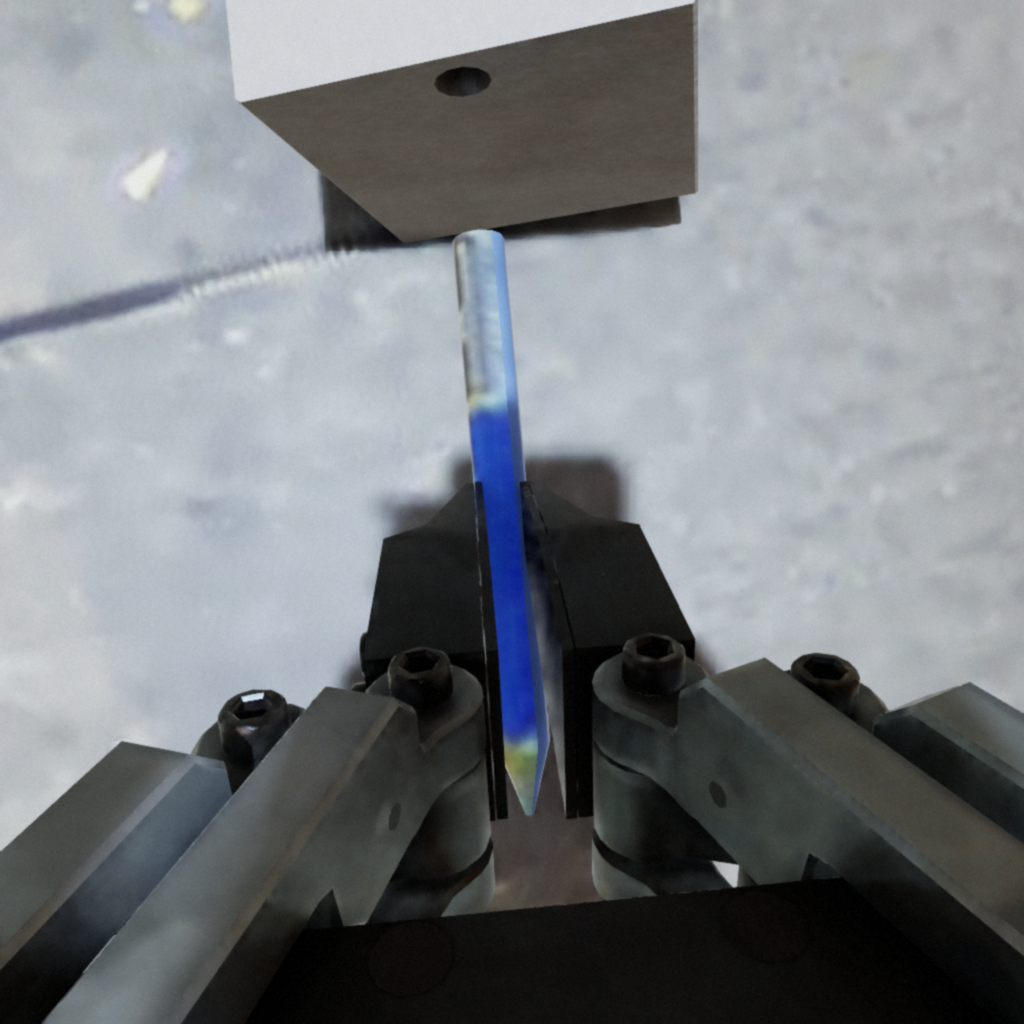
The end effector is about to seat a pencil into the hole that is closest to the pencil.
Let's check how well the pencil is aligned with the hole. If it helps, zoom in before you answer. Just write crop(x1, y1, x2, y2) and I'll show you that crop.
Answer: crop(180, 0, 660, 480)
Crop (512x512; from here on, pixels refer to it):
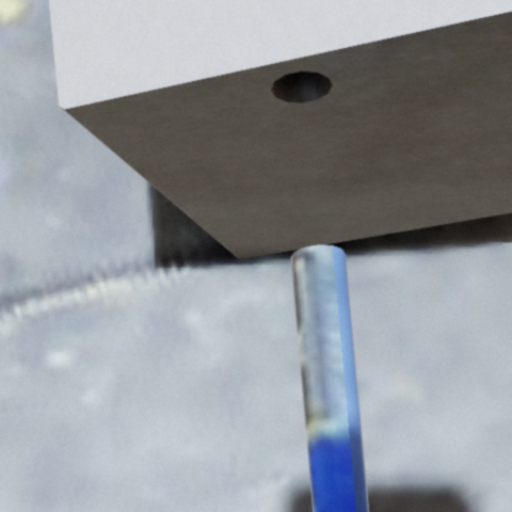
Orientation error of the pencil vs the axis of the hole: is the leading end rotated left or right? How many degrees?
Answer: 0°
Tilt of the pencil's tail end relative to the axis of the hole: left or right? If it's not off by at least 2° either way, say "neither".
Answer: neither
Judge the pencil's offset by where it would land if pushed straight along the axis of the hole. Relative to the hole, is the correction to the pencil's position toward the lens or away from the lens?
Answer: Toward the lens
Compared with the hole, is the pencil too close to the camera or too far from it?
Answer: Too far
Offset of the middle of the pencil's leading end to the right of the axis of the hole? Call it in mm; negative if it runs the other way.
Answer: 0.0
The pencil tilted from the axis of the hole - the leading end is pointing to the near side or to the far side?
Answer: Far side
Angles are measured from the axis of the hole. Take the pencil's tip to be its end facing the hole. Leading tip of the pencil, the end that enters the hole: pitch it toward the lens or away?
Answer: Toward the lens
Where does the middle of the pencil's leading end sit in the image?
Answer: (318, 256)
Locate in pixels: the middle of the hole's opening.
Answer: (301, 87)
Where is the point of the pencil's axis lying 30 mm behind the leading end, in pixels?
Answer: (335, 450)
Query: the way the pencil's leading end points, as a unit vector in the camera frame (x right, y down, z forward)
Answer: [-0.09, -0.99, 0.07]
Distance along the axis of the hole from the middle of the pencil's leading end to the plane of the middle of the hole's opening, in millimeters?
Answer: 24.8 mm
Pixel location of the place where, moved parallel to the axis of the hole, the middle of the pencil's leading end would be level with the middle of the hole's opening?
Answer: (302, 93)
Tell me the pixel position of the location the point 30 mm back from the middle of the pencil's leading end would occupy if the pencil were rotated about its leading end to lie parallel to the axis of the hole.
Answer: (336, 452)
